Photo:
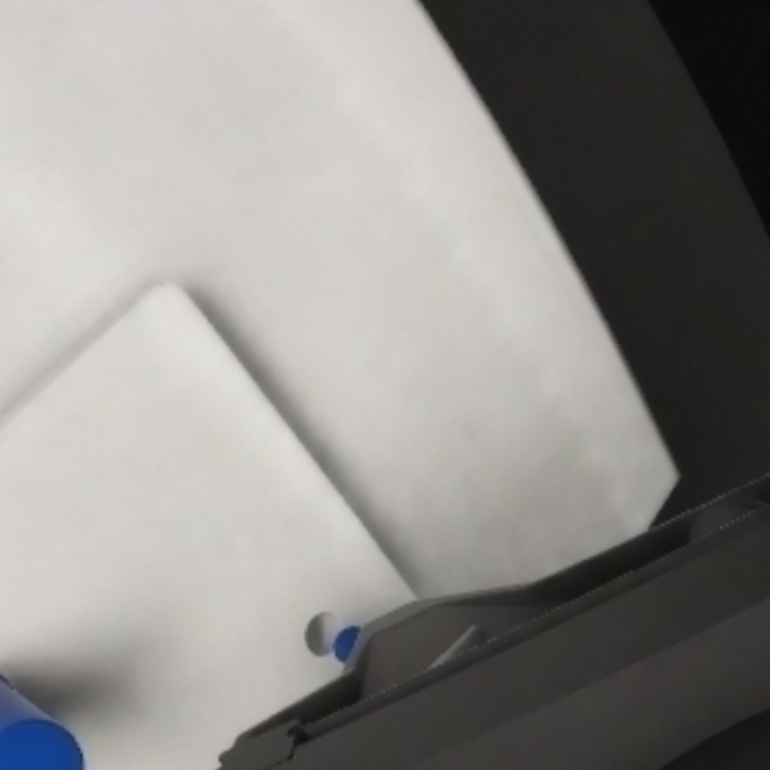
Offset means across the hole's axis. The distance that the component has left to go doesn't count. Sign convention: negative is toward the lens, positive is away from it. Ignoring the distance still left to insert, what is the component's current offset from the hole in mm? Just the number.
4.0
